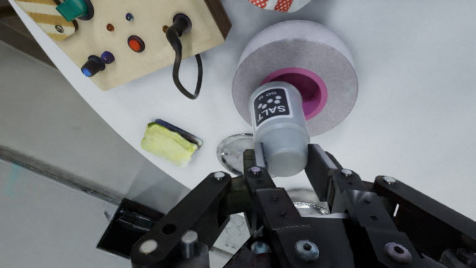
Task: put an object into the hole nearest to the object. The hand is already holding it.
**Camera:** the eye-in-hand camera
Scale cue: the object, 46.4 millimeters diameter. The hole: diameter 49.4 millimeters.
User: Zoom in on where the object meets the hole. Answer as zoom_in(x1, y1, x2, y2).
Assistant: zoom_in(210, 40, 360, 190)
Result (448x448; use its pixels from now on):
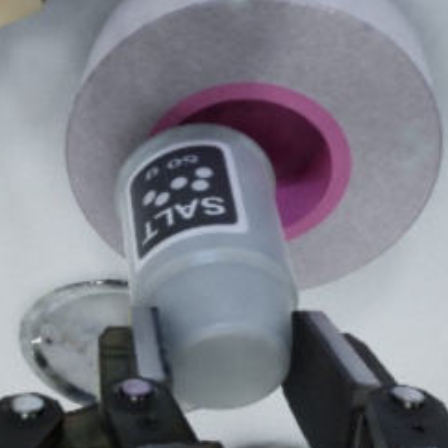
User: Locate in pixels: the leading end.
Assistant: (193, 191)
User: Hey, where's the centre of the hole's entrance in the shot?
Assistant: (242, 173)
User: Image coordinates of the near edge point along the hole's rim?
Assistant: (251, 99)
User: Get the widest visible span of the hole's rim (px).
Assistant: 174 px
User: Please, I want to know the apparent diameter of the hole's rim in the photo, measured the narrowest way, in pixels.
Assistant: 137 px
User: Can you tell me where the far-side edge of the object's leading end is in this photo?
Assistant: (190, 252)
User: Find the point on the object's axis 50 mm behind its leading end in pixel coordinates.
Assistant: (214, 309)
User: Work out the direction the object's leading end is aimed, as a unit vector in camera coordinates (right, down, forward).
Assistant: [0.01, -0.66, 0.75]
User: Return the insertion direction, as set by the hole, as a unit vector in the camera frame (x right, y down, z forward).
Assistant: [0.18, -0.71, 0.68]
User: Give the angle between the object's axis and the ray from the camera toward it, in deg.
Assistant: 35 deg
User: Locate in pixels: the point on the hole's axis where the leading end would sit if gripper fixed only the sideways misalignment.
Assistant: (242, 184)
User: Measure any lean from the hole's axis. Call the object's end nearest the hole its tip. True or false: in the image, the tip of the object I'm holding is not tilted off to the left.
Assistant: False
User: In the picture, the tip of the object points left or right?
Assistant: left
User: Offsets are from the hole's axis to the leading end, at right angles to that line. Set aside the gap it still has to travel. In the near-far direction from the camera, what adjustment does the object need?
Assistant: Move it nearer the camera.
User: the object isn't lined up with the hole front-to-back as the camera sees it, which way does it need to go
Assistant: forward, toward the camera
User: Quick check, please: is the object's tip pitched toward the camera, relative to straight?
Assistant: No
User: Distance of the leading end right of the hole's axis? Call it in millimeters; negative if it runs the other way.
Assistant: -13.6
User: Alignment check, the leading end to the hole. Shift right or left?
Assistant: right
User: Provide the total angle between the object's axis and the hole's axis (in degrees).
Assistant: 11 deg
